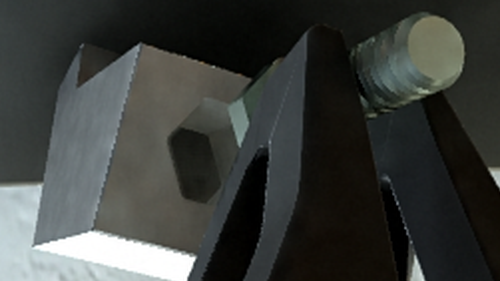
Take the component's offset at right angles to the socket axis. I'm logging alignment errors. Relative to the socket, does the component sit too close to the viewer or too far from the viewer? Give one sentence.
It sits too far from the viewer.
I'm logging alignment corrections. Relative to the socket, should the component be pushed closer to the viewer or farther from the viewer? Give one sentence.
It should be pushed closer to the viewer.
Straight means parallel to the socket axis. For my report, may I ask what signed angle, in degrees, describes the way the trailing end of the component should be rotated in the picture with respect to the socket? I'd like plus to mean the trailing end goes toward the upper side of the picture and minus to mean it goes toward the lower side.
-2°
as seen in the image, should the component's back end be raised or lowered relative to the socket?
it should be lowered.
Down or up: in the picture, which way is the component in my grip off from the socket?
up
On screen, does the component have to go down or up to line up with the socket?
Down
